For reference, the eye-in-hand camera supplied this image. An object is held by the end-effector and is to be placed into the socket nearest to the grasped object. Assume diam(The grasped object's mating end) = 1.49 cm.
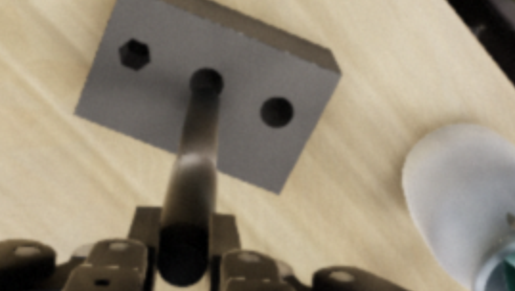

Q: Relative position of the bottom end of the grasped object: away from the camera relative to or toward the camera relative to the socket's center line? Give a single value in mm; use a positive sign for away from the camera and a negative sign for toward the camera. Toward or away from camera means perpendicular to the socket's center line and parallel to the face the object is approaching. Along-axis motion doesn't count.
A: 7
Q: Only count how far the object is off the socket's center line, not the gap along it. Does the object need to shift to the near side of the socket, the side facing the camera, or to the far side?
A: near
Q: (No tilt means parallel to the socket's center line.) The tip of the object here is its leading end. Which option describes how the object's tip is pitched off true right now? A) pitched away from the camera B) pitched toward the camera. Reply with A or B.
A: A
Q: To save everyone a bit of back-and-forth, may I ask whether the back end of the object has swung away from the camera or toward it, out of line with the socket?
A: Toward
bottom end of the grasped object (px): (204, 101)
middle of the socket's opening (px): (206, 84)
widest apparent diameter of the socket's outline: 34 px
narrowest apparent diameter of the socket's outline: 32 px
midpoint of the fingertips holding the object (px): (183, 245)
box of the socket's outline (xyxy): [189, 67, 223, 100]
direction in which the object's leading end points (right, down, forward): [0.04, -0.25, 0.97]
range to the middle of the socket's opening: 29.7 cm
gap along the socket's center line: 5 mm
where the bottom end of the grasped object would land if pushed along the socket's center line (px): (204, 97)
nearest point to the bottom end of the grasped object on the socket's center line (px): (206, 88)
